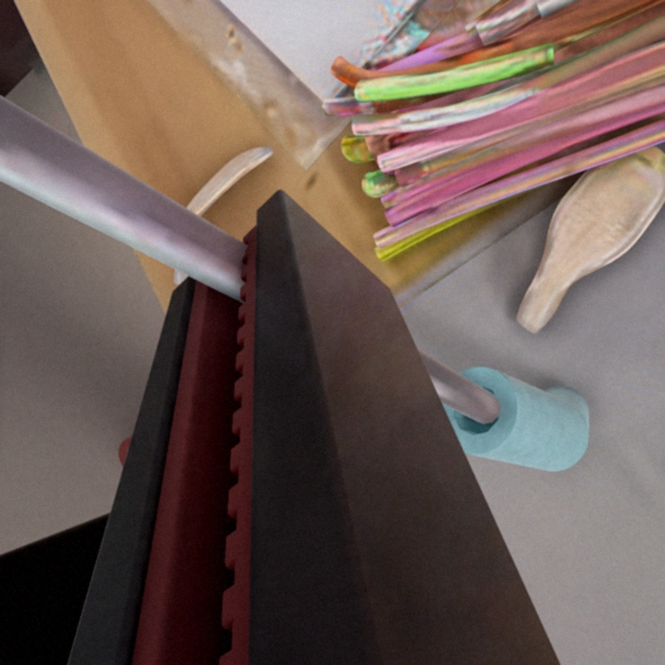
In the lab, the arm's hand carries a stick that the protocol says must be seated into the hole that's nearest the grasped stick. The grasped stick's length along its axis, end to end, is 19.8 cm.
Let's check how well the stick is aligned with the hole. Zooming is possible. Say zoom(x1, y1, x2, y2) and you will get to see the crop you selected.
zoom(390, 330, 560, 500)
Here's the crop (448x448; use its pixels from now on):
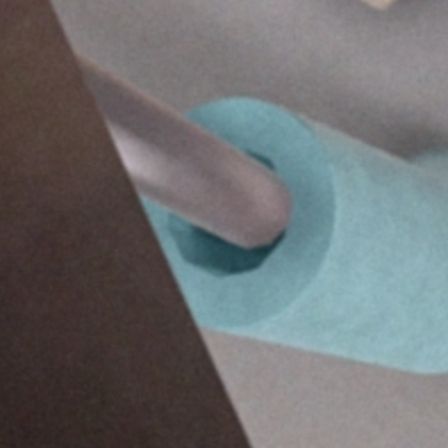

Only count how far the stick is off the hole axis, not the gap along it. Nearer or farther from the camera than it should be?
nearer

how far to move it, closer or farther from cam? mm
farther, 4.0 mm

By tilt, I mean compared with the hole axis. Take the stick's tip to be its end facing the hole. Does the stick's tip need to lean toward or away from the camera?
It needs to lean toward the camera.

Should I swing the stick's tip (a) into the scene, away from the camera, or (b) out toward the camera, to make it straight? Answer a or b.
b

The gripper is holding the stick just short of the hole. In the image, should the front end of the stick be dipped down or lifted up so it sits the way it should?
up

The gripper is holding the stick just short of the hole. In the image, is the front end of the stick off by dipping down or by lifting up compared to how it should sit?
down
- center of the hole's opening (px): (226,210)
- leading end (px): (253,207)
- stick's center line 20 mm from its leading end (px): (140,144)
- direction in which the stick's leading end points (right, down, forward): [0.61, 0.33, 0.72]
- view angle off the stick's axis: 28 degrees
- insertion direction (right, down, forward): [0.66, 0.25, 0.71]
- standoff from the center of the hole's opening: 0.0030 m
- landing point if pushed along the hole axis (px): (270,213)
